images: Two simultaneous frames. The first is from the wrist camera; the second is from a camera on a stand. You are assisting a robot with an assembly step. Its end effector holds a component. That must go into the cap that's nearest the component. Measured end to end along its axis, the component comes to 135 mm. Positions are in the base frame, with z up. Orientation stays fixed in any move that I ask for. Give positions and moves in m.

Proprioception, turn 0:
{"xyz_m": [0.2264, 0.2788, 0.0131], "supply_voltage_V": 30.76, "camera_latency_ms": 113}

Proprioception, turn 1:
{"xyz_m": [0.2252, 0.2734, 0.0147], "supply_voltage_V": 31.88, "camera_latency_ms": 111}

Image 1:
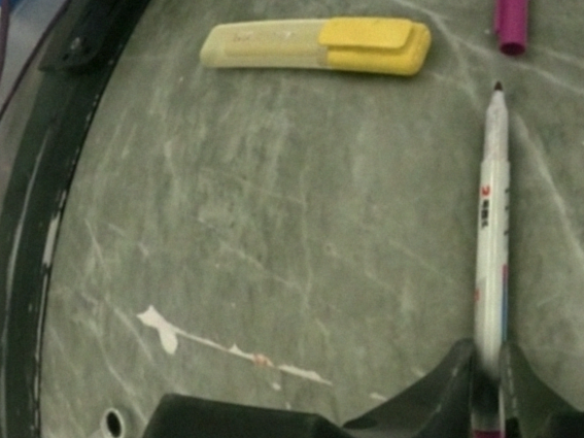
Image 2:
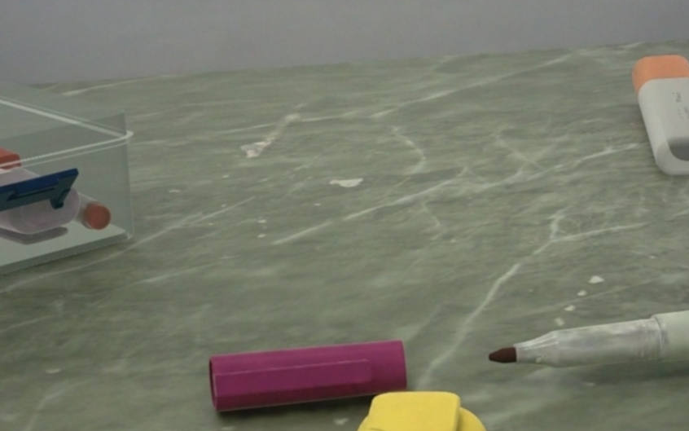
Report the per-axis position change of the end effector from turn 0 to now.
[-0.0012, -0.0054, 0.0016]
